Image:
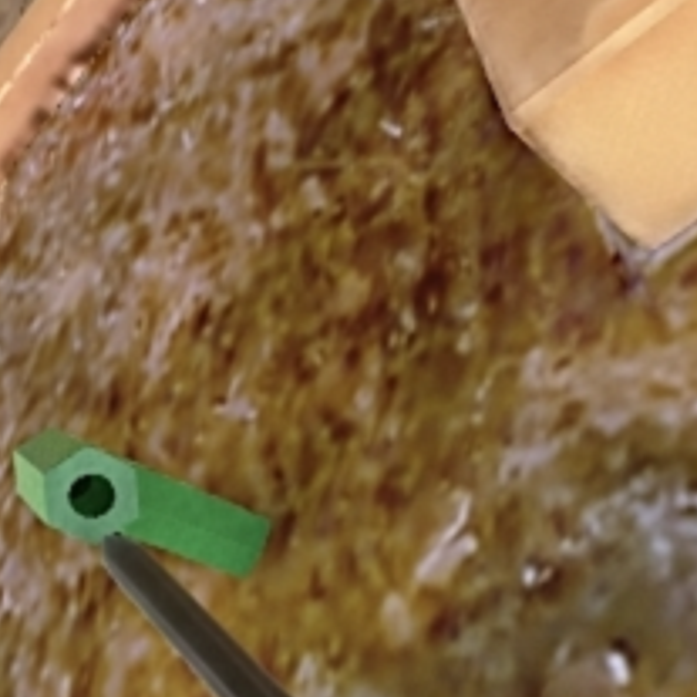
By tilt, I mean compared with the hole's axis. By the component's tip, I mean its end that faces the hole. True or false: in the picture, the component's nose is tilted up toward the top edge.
True
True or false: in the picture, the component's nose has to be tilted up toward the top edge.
False
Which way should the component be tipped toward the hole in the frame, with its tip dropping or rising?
dropping
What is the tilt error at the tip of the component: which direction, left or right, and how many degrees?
Left, 7°
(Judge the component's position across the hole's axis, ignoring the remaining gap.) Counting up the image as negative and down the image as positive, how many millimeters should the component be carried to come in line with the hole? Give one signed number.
-5.2 mm
